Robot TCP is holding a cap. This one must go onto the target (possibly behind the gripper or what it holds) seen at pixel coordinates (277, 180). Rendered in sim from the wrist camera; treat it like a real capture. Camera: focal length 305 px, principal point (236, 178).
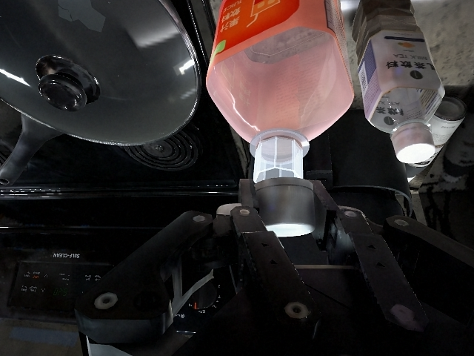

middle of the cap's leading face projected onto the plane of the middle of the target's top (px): (282, 181)
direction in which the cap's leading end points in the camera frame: [0.00, -0.92, 0.39]

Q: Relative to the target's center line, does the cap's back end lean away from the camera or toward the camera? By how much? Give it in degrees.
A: away, 10°

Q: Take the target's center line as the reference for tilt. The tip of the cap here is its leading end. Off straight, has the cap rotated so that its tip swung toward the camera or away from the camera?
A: Toward the camera
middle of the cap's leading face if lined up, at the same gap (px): (277, 187)
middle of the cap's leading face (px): (281, 187)
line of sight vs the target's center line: 58°
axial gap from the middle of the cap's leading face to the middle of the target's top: 3.9 mm

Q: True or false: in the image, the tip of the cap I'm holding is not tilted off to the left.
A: False

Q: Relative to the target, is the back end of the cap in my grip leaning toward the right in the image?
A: Yes
